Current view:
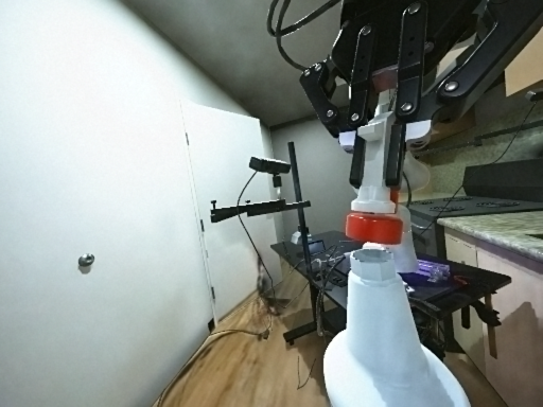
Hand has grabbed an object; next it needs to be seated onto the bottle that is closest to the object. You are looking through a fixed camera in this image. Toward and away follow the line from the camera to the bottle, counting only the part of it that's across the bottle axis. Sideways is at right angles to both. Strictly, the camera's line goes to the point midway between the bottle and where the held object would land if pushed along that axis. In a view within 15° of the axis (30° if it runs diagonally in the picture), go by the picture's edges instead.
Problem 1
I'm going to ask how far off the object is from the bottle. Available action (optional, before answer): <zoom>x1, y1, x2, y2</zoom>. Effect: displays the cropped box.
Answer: <zoom>280, 90, 520, 330</zoom>
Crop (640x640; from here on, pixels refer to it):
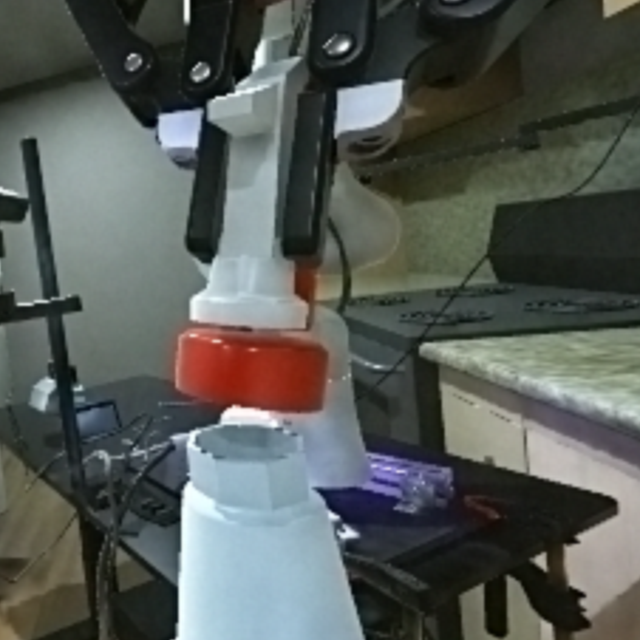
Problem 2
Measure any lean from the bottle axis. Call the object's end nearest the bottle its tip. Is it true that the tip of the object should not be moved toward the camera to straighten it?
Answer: Yes
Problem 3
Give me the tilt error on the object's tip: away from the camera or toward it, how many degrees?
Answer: Toward the camera, 6°
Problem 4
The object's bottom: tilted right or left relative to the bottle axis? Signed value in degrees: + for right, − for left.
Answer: -10
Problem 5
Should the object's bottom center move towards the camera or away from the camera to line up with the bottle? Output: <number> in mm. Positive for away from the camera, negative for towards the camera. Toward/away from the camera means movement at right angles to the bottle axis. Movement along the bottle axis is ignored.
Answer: -1
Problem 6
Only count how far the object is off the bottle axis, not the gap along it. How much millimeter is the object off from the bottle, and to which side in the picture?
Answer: 1 mm to the right
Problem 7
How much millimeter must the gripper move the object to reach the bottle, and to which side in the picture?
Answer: 1 mm to the left
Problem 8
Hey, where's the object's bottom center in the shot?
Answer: (244, 394)
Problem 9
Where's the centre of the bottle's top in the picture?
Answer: (243, 440)
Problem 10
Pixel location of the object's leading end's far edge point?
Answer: (242, 383)
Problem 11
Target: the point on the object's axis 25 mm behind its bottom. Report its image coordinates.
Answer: (253, 296)
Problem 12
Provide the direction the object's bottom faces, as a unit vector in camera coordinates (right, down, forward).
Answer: [-0.06, 1.00, 0.05]
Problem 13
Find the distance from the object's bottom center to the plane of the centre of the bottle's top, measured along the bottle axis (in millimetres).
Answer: 12
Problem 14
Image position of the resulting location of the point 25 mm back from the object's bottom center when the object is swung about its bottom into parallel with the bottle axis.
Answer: (233, 297)
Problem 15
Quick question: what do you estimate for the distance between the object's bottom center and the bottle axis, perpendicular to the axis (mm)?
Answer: 2
